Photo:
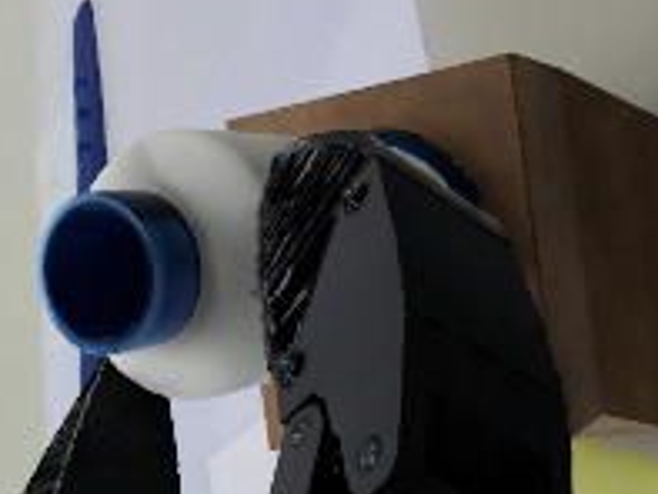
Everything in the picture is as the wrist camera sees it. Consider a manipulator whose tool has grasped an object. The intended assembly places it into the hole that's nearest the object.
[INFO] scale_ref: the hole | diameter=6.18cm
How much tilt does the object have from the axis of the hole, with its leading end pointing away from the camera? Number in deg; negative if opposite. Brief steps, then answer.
If it were straight, the object would be seen about 27° from end-on
It's seen about 27° from end-on
Its rear end leans 27 - 27 = 0°
=> 0
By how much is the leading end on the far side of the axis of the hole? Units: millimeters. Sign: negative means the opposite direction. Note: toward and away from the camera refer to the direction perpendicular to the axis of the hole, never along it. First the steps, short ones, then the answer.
Leading end at [385, 245], hole at [380, 243]
Gap along the axis ≈ 2.7 mm
Pushed straight in, it lands at [390, 245]
Its miss has a component of 9.5 px closer to the camera
Scale that way ≈ 3.34 px/mm
Offset = 9.5 / 3.34 = 2.8 mm
=> -2.8
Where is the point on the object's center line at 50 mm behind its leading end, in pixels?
[284, 256]
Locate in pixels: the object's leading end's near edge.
[488, 235]
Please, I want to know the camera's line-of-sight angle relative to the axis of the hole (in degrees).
27°
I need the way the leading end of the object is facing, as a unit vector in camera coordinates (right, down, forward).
[0.53, -0.09, 0.84]
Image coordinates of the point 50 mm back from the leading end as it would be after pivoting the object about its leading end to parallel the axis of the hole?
[285, 255]
